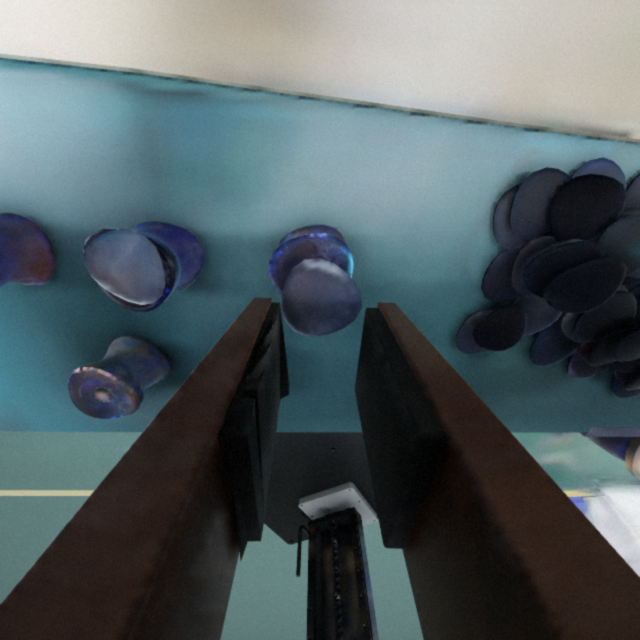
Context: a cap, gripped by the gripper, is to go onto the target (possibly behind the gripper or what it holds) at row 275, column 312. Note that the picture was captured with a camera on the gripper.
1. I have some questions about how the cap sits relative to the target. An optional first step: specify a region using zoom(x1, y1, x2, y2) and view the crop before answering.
zoom(220, 170, 430, 380)
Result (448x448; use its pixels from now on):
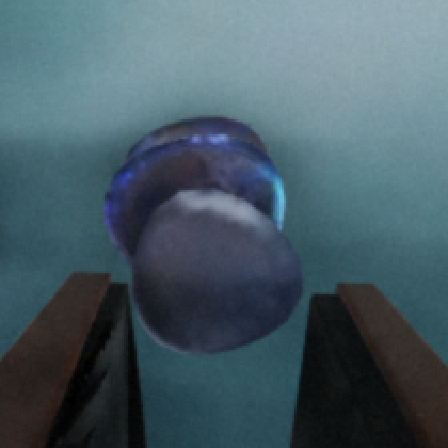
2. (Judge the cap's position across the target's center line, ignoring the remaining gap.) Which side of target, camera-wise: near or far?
Far.
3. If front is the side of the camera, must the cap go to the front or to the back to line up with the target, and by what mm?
To the front, 4 mm.
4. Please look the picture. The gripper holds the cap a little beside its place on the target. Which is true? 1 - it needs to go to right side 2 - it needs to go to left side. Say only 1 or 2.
2
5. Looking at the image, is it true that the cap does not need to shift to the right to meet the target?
Yes
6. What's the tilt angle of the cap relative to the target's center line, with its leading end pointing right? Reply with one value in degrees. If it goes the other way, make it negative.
0
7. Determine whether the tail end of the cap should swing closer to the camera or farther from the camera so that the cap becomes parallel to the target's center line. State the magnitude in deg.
Farther, 4°
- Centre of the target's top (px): (197, 225)
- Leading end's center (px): (213, 276)
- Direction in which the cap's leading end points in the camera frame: [-0.02, -0.37, 0.93]
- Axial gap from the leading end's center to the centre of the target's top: 8 mm
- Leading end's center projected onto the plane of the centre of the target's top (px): (212, 253)
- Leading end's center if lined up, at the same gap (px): (196, 245)
